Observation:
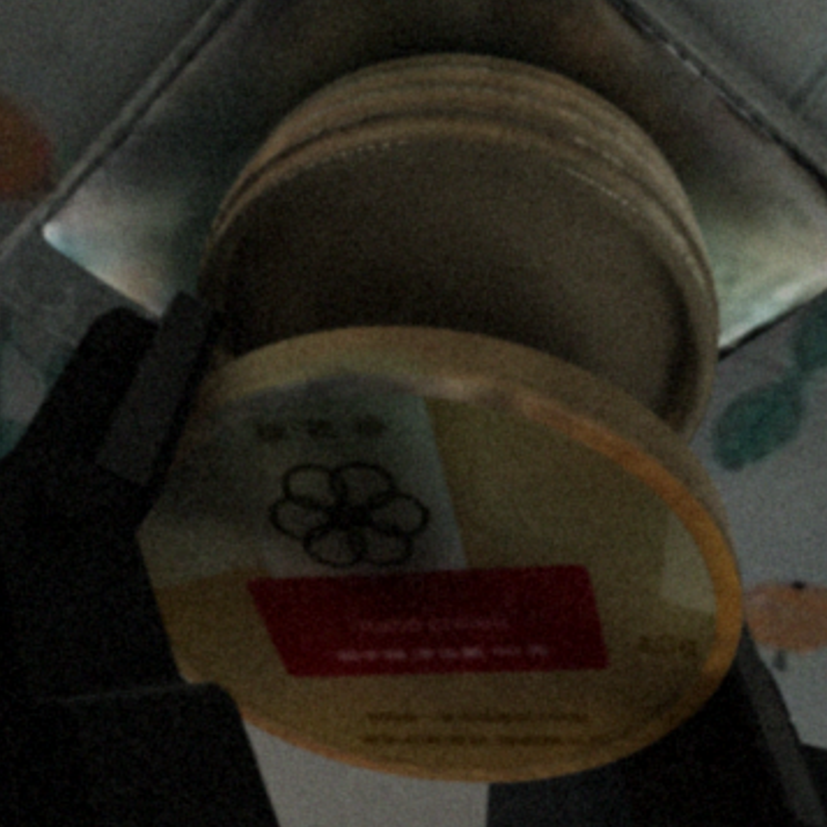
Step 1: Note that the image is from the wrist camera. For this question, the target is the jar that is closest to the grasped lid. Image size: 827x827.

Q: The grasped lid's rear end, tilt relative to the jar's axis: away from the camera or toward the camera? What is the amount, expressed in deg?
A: toward, 1°
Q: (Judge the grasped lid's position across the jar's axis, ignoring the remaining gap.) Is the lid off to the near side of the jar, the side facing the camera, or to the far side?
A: far
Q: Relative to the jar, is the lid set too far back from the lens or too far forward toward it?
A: Too far back from the lens, 12.5 mm.
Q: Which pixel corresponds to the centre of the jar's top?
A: (447, 364)
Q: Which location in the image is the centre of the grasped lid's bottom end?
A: (425, 555)
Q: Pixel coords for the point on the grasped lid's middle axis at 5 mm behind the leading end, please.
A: (421, 591)
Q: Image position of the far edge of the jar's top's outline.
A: (425, 535)
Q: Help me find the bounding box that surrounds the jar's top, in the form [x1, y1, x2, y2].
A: [190, 142, 716, 538]
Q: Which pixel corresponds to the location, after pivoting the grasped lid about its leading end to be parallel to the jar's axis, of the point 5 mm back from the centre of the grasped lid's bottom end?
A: (421, 591)
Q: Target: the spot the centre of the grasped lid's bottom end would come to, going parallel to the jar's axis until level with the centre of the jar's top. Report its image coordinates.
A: (441, 428)
